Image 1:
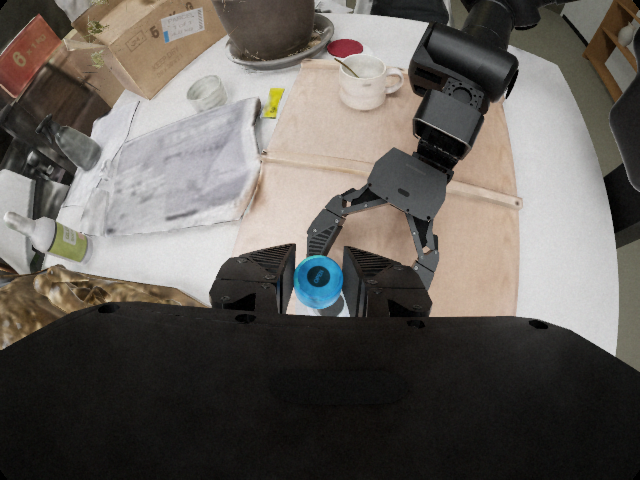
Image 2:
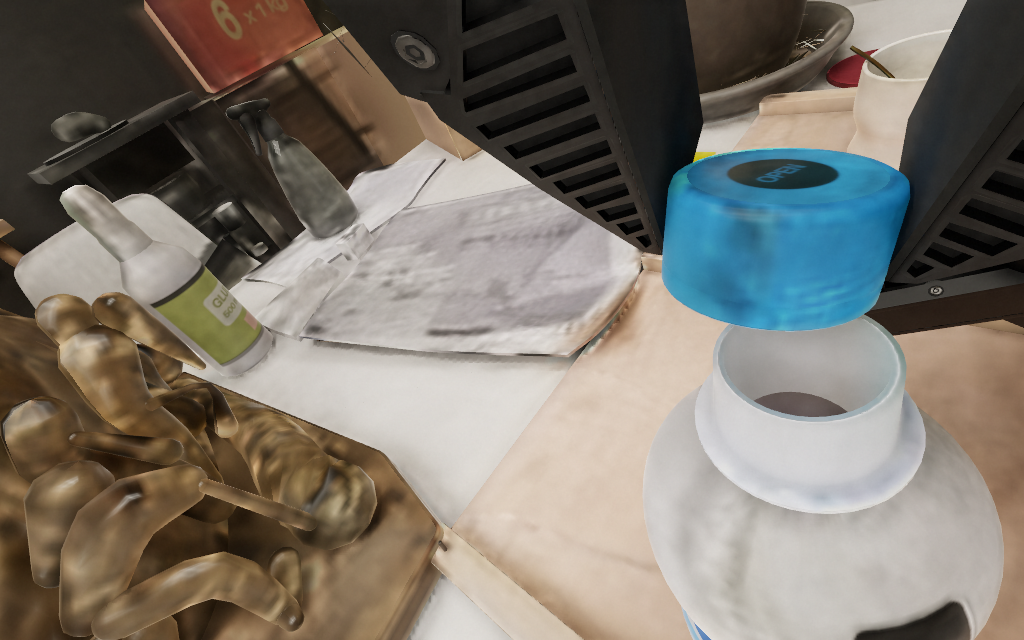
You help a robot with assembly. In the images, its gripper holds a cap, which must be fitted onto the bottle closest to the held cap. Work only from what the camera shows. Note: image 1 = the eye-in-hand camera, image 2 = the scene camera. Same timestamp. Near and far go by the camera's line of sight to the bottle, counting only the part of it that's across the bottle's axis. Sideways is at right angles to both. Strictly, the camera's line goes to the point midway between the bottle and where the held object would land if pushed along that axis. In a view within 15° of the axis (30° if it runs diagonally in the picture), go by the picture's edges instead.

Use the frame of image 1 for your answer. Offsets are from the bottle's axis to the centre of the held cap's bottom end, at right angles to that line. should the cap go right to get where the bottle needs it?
yes
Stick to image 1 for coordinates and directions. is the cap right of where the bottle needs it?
no
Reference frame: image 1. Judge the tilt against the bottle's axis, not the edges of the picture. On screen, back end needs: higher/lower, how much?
Lower, 14°
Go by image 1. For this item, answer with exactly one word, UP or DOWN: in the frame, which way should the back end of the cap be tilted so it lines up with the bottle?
DOWN
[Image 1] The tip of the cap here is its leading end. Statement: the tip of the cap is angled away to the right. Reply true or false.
false
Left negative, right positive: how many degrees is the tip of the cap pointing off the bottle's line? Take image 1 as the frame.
-8°
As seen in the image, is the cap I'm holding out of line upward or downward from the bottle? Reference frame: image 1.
upward
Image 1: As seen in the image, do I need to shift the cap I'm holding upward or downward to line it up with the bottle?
downward
